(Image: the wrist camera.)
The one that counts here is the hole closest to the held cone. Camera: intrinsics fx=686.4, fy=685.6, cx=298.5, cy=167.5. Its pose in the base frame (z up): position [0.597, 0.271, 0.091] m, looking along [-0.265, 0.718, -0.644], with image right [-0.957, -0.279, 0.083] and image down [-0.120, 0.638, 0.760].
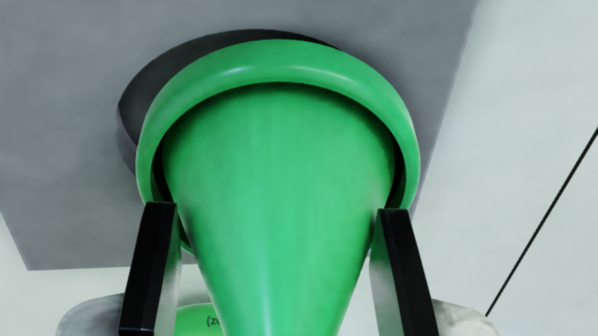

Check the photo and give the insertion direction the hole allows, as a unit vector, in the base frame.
[0.00, 0.00, -1.00]
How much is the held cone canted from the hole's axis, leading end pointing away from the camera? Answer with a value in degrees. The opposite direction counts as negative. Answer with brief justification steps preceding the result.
If it were straight, the held cone would be seen about 49° from end-on
It's seen about 39° from end-on
Its rear end leans 49 - 39 = 10° towards the camera, so its leading end points away from the camera
Answer: 10
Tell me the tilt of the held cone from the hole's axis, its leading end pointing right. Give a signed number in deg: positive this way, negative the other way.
3
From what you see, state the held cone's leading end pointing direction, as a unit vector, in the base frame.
[-0.10, 0.14, -0.98]
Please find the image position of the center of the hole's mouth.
(253,137)
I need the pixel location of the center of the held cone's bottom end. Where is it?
(278,158)
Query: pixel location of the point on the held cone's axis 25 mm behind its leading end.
(279,228)
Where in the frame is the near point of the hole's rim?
(243,29)
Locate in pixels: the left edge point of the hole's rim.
(117,146)
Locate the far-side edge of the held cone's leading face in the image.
(282,252)
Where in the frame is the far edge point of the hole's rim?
(260,216)
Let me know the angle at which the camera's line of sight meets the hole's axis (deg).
47
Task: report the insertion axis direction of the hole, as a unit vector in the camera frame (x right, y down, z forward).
[-0.08, -0.76, 0.64]
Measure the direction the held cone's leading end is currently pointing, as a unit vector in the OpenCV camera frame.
[-0.03, -0.64, 0.76]
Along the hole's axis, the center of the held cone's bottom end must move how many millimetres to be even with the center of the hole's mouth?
8.2 mm
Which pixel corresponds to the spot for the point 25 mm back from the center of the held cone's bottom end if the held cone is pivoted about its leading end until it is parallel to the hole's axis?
(285,239)
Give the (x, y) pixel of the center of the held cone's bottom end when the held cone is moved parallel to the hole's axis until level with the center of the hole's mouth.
(276,135)
